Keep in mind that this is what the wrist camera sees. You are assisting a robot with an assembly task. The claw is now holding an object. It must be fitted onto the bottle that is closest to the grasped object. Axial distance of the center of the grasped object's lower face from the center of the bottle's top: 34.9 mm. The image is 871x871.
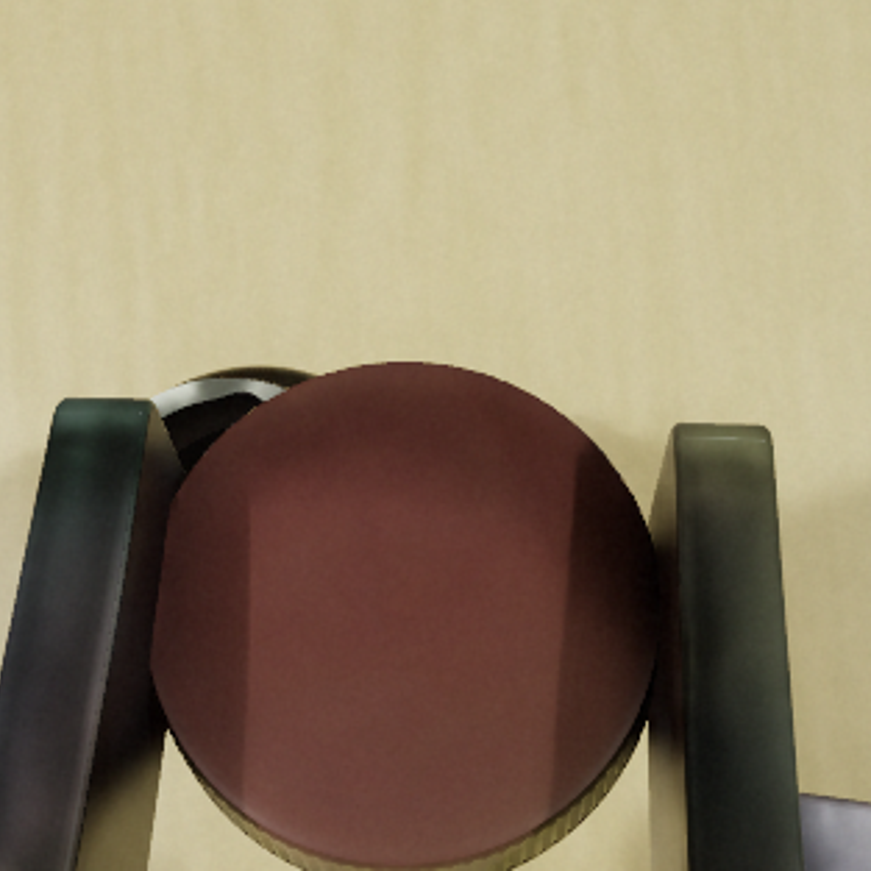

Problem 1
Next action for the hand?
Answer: Swing the object's rear end 14° down in the image, pivoting on its leading end. Shift the object 22.3 mm left and 11.4 mm up in the image. Then guide it straight on.
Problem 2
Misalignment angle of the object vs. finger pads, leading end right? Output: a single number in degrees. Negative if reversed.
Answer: 0
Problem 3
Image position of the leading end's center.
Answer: (405, 629)
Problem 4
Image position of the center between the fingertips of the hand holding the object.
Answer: (407, 453)
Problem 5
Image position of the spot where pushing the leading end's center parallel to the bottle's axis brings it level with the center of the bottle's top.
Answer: (424, 636)
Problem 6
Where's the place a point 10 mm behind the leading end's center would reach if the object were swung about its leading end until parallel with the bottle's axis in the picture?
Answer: (398, 626)
